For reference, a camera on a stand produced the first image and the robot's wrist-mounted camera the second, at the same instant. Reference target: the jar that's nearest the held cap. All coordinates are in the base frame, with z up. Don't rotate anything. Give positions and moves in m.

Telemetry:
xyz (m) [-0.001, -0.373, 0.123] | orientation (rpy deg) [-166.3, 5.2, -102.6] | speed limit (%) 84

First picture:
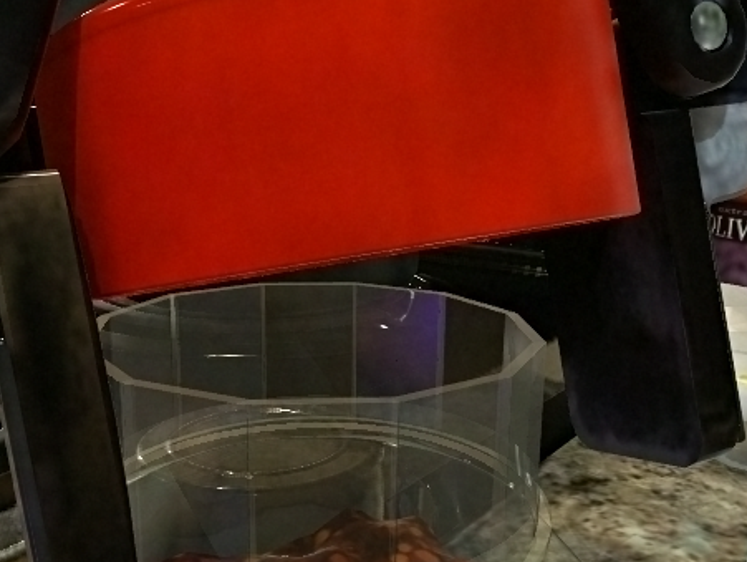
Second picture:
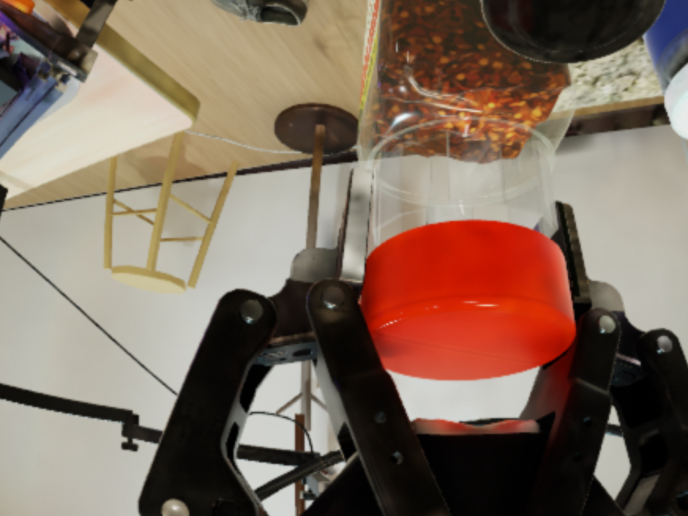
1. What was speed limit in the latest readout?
84%

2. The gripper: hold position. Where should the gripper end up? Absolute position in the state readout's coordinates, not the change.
[-0.001, -0.373, 0.123]
